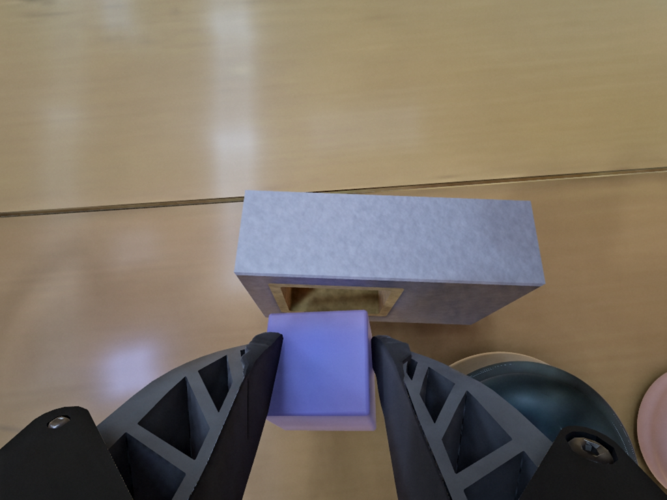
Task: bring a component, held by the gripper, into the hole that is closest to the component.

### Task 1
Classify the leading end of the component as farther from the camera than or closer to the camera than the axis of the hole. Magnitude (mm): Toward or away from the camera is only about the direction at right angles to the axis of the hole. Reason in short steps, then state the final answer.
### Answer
Leading end at (324, 328), hole at (334, 302)
Gap along the axis ≈ 7.3 mm
Pushed straight in, it lands at (325, 305)
Its miss has a component of 4.1 px farther from the camera
Scale that way ≈ 0.75 px/mm
Offset = 4.1 / 0.75 = 5.5 mm
Answer: Farther, 5.5 mm
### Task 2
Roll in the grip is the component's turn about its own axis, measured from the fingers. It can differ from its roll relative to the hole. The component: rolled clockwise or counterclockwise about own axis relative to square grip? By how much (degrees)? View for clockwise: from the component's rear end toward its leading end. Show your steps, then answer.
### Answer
Across its leading end, its midline runs from (280, 329) to (370, 326)
Square in the fingers, that would run from (279, 326) to (370, 329)
So it's rolled about 10° counterclockwise
Answer: Counterclockwise, 10°
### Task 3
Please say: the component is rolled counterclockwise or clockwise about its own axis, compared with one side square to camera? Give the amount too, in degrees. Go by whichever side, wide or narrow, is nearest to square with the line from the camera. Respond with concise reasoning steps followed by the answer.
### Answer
Across its leading end, its midline runs from (280, 329) to (370, 326)
Square to the camera, that would run from (279, 326) to (370, 329)
So it's rolled about 11° counterclockwise
Answer: Counterclockwise, 11°
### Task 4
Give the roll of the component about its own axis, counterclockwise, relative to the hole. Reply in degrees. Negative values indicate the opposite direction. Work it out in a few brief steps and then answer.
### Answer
Across its leading end, its midline runs from (280, 329) to (370, 326)
Matched to the hole, that would run from (279, 326) to (370, 329)
So it's rolled about 10° counterclockwise
Answer: 10
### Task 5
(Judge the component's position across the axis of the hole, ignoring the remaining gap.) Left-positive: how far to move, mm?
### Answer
-2.9 mm
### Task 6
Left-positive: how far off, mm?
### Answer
2.9 mm
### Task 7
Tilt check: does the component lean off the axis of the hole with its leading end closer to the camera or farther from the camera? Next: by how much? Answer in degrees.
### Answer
Farther, 11°
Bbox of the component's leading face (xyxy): [268, 308, 373, 343]
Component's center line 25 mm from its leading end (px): (321, 410)
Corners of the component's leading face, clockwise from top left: (268, 312), (367, 308), (373, 341), (291, 343)
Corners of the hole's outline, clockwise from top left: (279, 286), (392, 290), (378, 314), (289, 311)
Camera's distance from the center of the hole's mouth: 12.4 cm
